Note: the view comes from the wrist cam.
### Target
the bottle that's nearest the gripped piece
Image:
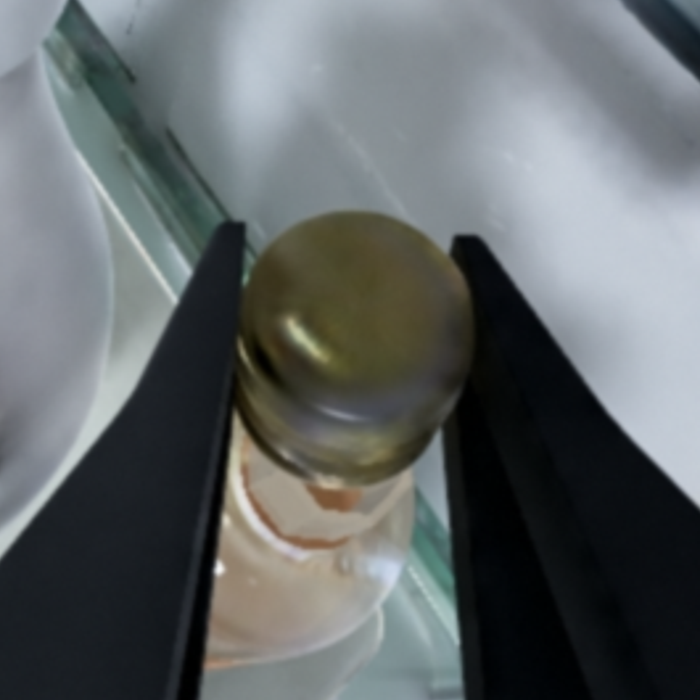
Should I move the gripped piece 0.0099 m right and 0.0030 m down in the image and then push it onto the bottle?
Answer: Not yet. Swing the gripped piece's rear end 15 degrees right and 6 degrees down in the image, pivoting on its leading end. Then make that move, and push it straight on.
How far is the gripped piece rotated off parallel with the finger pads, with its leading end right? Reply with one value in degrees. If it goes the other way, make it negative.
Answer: -1
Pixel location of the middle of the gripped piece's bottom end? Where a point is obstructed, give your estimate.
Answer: [338, 373]
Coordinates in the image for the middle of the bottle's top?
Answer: [346, 445]
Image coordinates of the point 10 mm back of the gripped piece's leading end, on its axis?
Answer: [349, 338]
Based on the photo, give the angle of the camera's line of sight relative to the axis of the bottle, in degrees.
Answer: 26 degrees
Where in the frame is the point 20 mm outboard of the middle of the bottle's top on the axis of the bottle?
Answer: [408, 410]
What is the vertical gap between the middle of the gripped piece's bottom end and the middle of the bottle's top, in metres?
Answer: 0.0218 m
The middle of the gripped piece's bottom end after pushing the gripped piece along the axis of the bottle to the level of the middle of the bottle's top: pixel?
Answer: [279, 416]
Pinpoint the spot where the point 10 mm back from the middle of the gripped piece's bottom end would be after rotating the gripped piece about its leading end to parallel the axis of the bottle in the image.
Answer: [372, 349]
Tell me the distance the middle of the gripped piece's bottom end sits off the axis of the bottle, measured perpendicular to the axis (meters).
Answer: 0.0104 m
